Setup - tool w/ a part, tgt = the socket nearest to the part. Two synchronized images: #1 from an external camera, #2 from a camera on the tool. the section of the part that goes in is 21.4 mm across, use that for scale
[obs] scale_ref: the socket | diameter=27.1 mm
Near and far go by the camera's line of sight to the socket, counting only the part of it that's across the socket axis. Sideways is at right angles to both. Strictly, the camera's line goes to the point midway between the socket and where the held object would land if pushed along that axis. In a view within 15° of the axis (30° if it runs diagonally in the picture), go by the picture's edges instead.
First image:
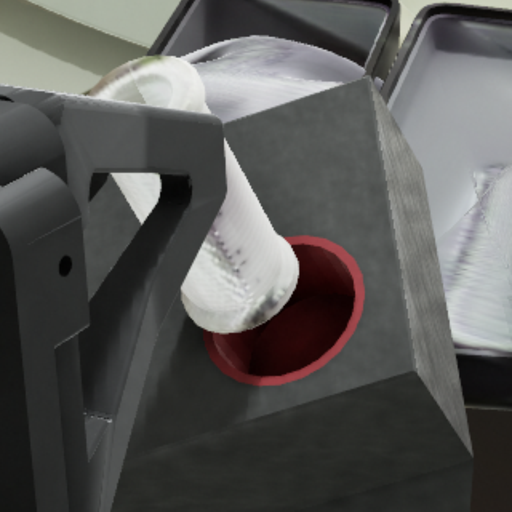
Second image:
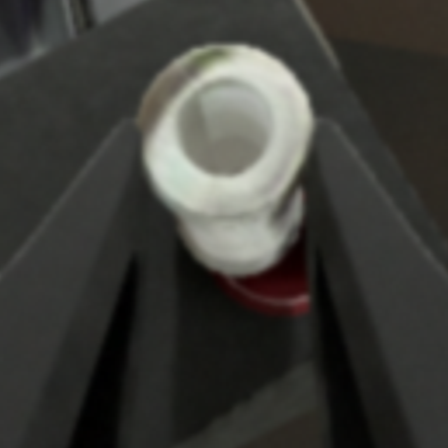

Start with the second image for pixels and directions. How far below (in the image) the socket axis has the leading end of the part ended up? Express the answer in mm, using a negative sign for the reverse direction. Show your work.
Leading end at [239, 206], socket at [281, 215]
Gap along the axis ≈ 3.2 mm
Pushed straight in, it lands at [239, 208]
Its miss has a component of 8.0 px toward the top of the picture
Scale that way ≈ 6.18 px/mm
Offset = 8.0 / 6.18 = 1.3 mm
So: -1.3
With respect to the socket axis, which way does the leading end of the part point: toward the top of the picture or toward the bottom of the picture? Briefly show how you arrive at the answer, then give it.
Leading end at [239, 206]
30 mm back along its center line: [229, 167]
If it were straight, that would be at [234, 190]
The difference has a component of 23.6 px toward the top of the picture
At about 7.61 px/mm, that's 23.6 / 7.61 = 3.1 mm
Its tail end leans asin(3.1 / 30) = 6° that way, so its leading end points toward the bottom of the picture
So: Down
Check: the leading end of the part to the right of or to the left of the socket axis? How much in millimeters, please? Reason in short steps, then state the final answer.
Leading end at [239, 206], socket at [281, 215]
Gap along the axis ≈ 3.2 mm
Pushed straight in, it lands at [239, 208]
Its miss has a component of 42.3 px left
Scale that way ≈ 5.76 px/mm
Offset = 42.3 / 5.76 = 7.3 mm
So: 7.3 mm left
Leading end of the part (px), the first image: [243, 287]
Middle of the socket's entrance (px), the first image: [282, 309]
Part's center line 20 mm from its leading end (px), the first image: [201, 216]
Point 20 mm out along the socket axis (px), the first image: [239, 249]
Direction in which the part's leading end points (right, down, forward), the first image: [0.32, 0.65, 0.69]
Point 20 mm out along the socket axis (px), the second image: [285, 207]
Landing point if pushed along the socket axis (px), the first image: [250, 296]
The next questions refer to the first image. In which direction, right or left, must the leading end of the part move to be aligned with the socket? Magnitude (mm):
3.3 mm right
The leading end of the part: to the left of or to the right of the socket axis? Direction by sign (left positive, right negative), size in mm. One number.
3.3
